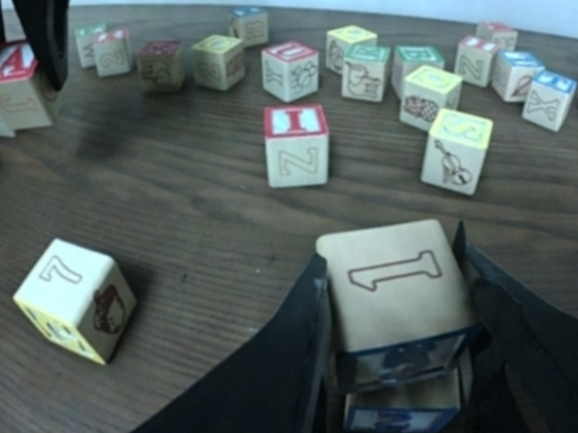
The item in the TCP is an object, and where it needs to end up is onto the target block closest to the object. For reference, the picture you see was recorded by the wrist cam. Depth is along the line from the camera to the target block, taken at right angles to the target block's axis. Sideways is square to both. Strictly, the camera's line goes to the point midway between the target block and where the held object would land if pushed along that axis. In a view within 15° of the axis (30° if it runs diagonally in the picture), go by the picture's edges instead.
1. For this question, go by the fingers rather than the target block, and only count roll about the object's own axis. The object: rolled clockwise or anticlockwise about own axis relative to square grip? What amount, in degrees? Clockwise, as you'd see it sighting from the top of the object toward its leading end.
10 deg anticlockwise
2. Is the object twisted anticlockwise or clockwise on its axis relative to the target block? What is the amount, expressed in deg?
15 deg anticlockwise
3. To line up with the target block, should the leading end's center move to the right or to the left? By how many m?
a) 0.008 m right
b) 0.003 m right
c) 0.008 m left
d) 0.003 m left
a
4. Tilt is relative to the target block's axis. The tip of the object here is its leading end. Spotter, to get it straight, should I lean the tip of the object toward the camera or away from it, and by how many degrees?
Toward the camera, 4°
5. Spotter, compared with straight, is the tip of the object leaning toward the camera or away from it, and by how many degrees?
Away from the camera, 4°
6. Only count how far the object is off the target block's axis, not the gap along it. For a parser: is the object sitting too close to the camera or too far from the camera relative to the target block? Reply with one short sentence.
It is too far from the camera.
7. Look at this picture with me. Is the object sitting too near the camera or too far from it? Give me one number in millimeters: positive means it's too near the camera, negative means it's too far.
-2 mm
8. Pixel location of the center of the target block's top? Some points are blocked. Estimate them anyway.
(406, 359)
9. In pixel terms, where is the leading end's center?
(384, 336)
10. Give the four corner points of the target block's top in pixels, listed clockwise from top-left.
(358, 311), (452, 315), (460, 408), (350, 406)
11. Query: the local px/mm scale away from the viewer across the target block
3.1
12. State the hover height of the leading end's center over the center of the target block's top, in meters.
0.006
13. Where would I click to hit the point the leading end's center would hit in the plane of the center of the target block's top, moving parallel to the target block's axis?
(382, 346)
